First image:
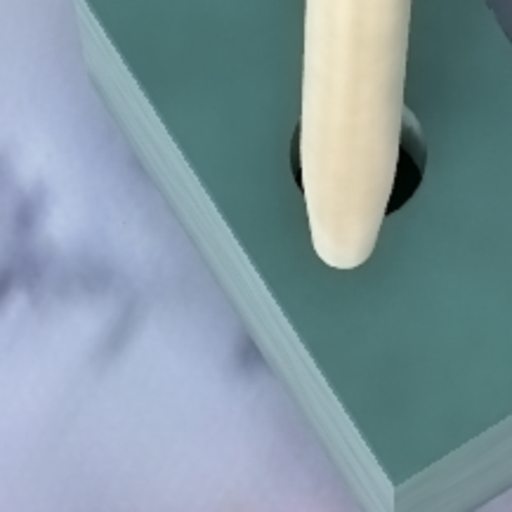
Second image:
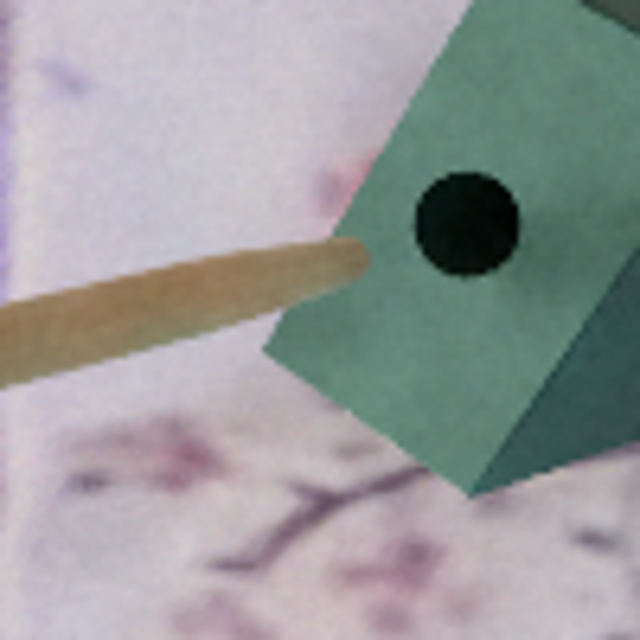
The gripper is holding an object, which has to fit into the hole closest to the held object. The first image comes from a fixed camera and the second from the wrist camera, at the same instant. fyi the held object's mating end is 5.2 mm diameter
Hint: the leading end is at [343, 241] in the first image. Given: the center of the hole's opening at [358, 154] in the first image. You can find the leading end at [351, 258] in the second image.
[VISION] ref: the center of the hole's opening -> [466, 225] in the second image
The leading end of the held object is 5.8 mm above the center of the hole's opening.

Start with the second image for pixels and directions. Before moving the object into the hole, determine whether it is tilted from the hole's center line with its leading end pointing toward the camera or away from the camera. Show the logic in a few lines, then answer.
If it were straight, the object would be seen about 30° from end-on
It's seen about 25° from end-on
Its tail end leans 30 - 25 = 5° toward the camera, so its leading end points away from the camera
=> away

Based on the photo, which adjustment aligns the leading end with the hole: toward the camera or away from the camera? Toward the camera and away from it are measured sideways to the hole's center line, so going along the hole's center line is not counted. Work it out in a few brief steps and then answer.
Leading end at [351, 258], hole at [466, 225]
Gap along the axis ≈ 5.8 mm
Pushed straight in, it lands at [390, 249]
Its miss has a component of 79.5 px away from the camera
Scale that way ≈ 12.7 px/mm
Offset = 79.5 / 12.7 = 6.3 mm
=> toward

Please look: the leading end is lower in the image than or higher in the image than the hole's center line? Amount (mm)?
lower, 0.4 mm
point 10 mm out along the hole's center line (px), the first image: [357, 127]
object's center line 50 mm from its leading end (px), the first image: [356, 39]
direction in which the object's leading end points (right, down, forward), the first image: [0.02, 0.25, 0.97]
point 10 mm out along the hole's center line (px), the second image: [398, 241]
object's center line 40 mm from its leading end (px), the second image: [82, 326]
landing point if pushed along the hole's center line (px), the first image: [344, 256]

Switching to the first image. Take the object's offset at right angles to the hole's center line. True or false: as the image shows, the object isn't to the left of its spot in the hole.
False

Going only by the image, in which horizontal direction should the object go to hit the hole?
Rightward
